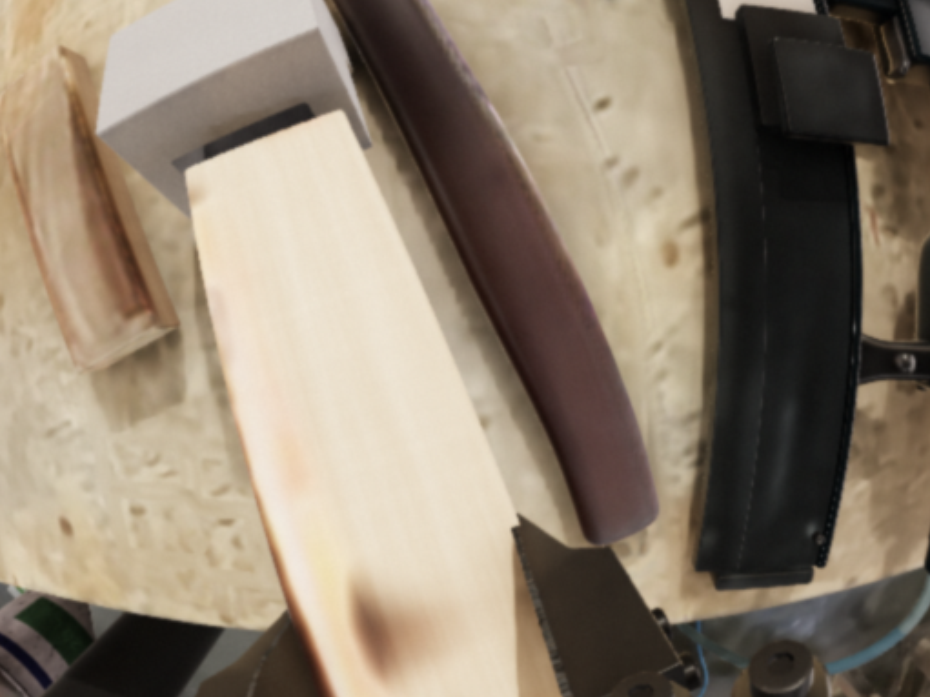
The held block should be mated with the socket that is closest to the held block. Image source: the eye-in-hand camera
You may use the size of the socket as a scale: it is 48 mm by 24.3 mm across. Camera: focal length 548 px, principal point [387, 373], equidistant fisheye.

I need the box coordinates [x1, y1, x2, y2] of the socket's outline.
[169, 101, 332, 199]

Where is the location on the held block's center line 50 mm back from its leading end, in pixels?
[316, 302]

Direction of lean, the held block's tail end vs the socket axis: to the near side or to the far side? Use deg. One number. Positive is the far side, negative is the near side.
-4

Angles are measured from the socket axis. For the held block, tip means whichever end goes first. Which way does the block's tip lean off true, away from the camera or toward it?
Away

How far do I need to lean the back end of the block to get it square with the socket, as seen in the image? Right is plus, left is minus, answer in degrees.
-5°

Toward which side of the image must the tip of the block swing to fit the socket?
Right

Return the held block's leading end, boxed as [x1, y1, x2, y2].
[182, 106, 356, 215]

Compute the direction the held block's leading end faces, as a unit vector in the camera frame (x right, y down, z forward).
[-0.32, -0.88, 0.36]

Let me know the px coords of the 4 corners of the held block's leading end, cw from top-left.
[182, 168], [342, 106], [356, 161], [213, 215]

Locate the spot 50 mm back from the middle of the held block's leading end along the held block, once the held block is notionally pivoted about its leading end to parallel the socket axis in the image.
[299, 314]

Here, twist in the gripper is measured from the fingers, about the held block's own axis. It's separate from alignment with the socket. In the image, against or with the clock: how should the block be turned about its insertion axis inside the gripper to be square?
against the clock

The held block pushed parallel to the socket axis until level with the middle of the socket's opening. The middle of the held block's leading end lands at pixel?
[266, 124]

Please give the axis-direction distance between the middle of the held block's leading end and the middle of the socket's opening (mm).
16.6 mm

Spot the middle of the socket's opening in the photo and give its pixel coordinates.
[251, 153]

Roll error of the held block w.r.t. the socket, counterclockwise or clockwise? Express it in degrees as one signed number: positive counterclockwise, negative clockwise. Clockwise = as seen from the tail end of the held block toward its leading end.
-8

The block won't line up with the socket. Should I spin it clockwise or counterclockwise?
Spin it 8° counterclockwise.

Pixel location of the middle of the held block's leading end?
[272, 163]

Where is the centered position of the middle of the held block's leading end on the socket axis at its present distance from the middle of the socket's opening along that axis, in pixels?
[256, 191]

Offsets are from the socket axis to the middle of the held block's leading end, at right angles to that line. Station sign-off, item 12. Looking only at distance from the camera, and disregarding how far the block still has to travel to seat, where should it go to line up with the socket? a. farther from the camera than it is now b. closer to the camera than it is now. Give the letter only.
a

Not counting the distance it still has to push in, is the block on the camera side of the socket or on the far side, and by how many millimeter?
On the camera side, 11.9 mm.

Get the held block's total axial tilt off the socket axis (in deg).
7 degrees
